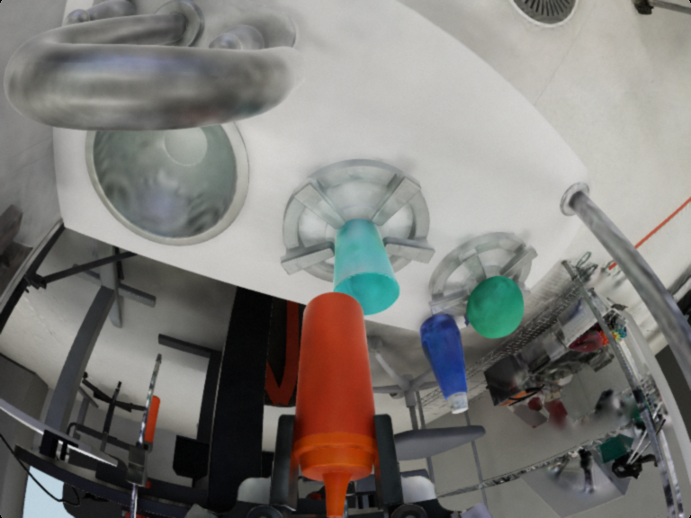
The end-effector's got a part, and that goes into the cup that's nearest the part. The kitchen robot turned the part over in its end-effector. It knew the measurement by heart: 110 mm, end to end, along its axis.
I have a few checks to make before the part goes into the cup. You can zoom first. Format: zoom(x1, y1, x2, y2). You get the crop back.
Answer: zoom(110, 138, 490, 518)
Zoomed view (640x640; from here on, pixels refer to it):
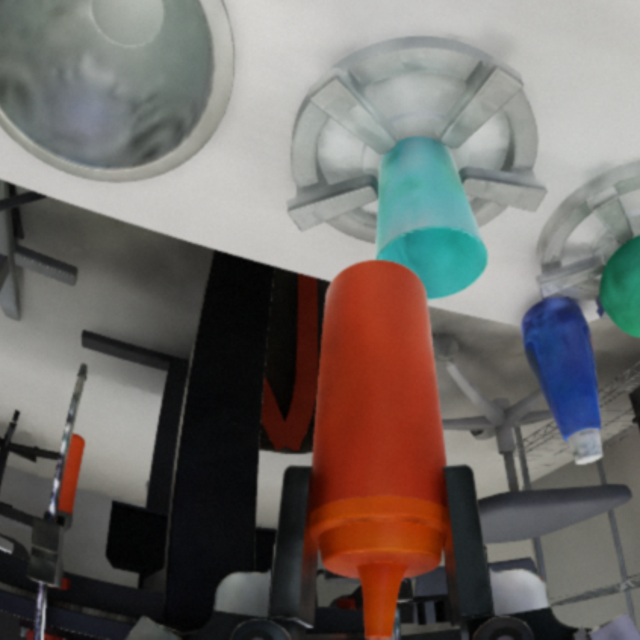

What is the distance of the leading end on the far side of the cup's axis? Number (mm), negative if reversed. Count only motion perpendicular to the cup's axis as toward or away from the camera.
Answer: -23

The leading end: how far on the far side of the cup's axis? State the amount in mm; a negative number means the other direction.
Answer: -23

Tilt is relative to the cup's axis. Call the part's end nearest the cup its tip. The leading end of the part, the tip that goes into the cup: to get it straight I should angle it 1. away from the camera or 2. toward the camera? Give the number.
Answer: 2

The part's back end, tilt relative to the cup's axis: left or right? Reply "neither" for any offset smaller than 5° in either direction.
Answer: neither

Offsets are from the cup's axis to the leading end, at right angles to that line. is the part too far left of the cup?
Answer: yes

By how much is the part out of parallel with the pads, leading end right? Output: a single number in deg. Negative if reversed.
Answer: -2
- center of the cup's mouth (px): (431, 266)
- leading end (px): (376, 298)
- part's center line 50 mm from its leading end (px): (382, 414)
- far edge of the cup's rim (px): (432, 298)
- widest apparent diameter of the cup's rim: 108 px
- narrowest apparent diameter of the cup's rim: 68 px
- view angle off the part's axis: 40°
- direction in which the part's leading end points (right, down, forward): [-0.07, -0.48, 0.87]
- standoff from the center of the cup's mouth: 30 mm
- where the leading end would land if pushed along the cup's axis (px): (373, 235)
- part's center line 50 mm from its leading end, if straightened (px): (383, 435)
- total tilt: 14°
